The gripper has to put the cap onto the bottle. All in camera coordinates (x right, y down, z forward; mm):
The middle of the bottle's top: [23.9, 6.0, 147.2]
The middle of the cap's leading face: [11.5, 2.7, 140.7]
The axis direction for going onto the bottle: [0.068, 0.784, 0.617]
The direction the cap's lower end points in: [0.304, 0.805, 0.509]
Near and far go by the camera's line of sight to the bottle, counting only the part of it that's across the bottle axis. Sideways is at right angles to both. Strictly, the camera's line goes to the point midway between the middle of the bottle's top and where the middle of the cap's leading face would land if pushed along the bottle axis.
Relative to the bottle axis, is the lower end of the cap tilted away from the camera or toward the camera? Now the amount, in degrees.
Toward, 4.4 degrees
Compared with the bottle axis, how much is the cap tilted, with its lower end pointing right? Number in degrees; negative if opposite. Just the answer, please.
+14.4
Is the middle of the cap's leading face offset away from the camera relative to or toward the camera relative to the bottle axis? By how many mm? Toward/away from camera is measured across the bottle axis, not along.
Toward, 4.2 mm
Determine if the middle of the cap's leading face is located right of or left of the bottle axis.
Left
